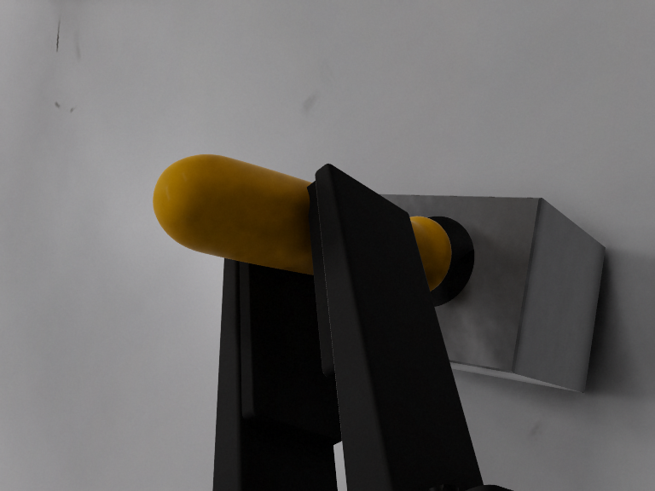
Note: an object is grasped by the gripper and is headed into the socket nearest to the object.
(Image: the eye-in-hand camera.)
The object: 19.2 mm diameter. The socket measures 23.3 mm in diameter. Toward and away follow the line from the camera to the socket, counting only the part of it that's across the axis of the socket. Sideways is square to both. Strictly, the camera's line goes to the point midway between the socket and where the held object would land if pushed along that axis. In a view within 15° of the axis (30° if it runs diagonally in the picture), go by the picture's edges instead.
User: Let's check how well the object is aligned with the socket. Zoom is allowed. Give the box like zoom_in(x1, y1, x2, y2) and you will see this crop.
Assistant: zoom_in(120, 50, 460, 390)
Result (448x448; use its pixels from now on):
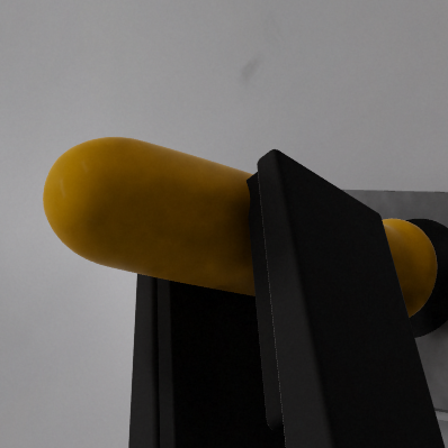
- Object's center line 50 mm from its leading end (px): (203, 223)
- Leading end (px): (395, 272)

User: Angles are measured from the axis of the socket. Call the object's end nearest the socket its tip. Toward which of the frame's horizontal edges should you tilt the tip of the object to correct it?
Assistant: Toward the bottom edge

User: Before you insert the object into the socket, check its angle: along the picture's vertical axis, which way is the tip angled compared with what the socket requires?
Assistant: Up
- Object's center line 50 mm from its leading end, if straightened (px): (225, 193)

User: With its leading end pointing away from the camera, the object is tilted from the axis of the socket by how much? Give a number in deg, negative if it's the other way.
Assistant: -2

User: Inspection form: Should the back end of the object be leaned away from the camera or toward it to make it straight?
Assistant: The back end should be leaned 2° toward the camera.
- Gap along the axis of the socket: 5 mm
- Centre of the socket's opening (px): (410, 277)
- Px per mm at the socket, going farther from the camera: 4.5
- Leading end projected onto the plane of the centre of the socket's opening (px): (409, 278)
